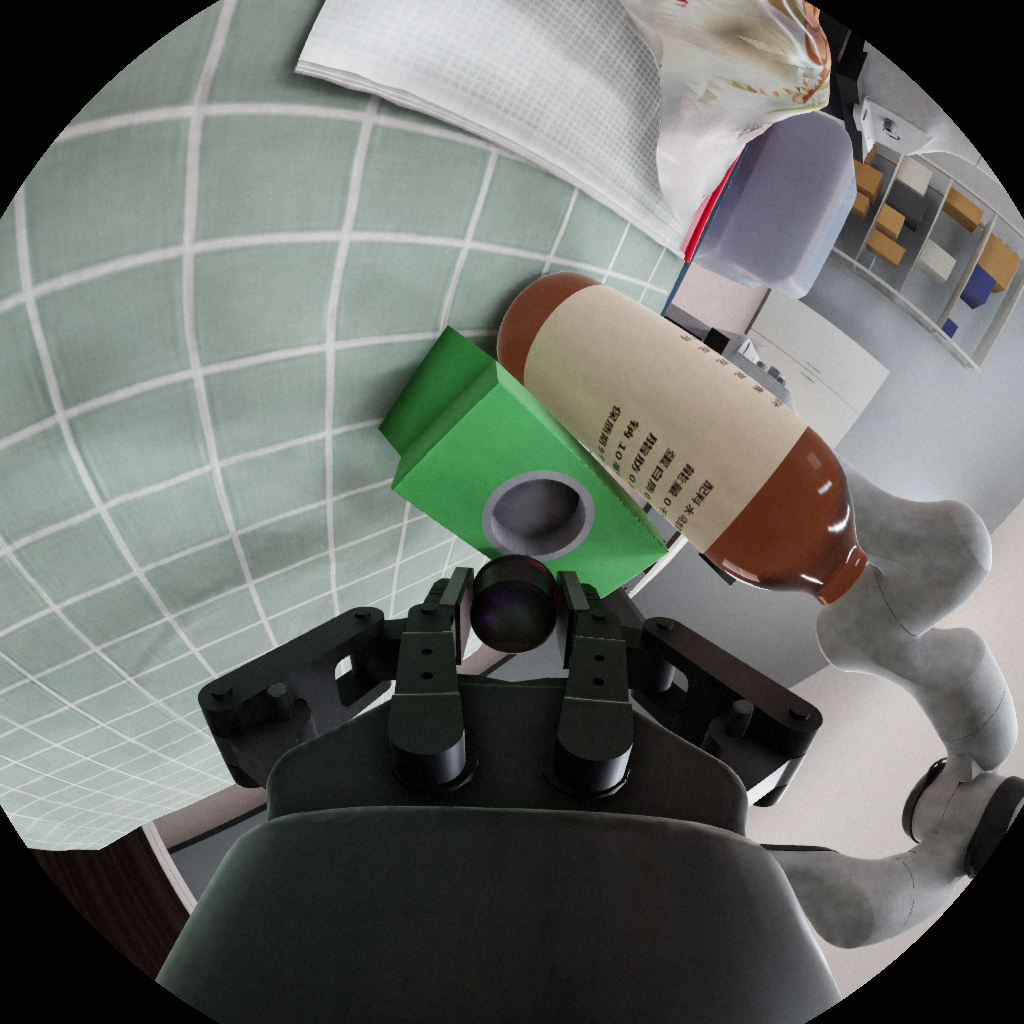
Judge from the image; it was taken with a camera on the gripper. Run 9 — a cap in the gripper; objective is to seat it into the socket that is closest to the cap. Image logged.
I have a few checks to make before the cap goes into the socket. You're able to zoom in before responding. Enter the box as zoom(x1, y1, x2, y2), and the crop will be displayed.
zoom(410, 420, 650, 660)
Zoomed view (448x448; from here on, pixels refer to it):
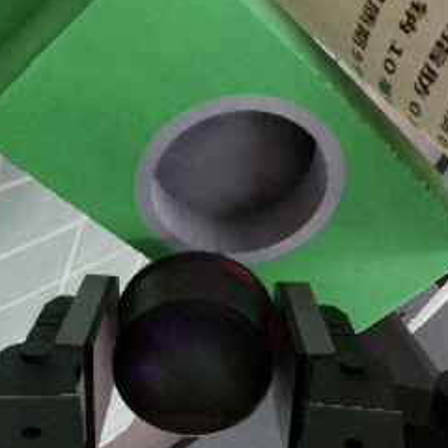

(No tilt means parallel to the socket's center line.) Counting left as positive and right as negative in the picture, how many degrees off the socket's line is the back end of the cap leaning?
3°

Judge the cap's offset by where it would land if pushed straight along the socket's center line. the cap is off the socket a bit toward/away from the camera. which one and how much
away, 25.5 mm

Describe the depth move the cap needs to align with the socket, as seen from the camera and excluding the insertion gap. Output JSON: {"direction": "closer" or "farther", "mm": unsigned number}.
{"direction": "closer", "mm": 25.5}

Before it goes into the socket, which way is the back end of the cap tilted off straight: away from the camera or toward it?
The back end is tilted 20° toward the camera.

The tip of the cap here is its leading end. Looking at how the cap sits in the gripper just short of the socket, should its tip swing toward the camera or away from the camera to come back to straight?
Its tip should swing 20° toward the camera.

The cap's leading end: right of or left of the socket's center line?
Left

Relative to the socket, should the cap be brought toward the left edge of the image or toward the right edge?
It should be brought toward the right edge.
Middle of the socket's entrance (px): (240, 186)
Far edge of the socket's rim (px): (247, 252)
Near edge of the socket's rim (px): (232, 111)
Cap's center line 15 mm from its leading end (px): (193, 359)
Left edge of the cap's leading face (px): (117, 330)
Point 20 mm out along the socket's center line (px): (253, 253)
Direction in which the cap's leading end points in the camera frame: [0.04, -0.29, 0.96]
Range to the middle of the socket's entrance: 15.1 cm

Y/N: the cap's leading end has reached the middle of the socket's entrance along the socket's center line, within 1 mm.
No
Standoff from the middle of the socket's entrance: 11.2 mm
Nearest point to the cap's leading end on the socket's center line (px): (247, 222)
